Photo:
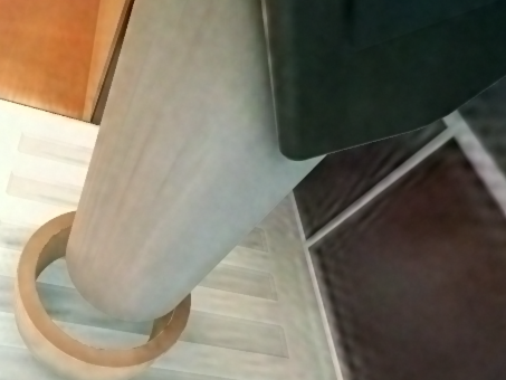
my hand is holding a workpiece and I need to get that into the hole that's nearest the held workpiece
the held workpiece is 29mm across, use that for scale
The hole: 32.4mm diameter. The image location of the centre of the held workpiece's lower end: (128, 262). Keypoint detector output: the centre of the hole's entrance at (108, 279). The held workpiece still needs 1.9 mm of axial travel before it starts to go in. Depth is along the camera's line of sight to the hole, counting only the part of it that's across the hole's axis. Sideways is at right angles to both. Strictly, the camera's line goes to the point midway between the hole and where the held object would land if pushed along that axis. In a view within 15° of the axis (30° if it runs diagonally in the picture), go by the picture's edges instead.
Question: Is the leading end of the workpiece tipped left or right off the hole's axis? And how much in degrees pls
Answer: 0°

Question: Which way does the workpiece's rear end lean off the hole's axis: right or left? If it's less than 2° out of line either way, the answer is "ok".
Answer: ok

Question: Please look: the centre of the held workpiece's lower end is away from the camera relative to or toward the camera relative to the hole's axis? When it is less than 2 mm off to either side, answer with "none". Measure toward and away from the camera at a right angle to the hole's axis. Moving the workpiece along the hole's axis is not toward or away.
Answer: away

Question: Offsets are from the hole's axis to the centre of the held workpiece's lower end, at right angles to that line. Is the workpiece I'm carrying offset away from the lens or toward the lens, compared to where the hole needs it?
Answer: It's offset away from the lens.

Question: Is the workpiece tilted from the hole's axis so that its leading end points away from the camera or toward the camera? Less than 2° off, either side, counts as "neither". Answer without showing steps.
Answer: neither
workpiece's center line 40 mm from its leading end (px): (214, 113)
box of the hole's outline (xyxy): [36, 220, 176, 348]
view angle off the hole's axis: 33°
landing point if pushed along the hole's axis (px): (125, 267)
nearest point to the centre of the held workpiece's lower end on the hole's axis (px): (111, 275)
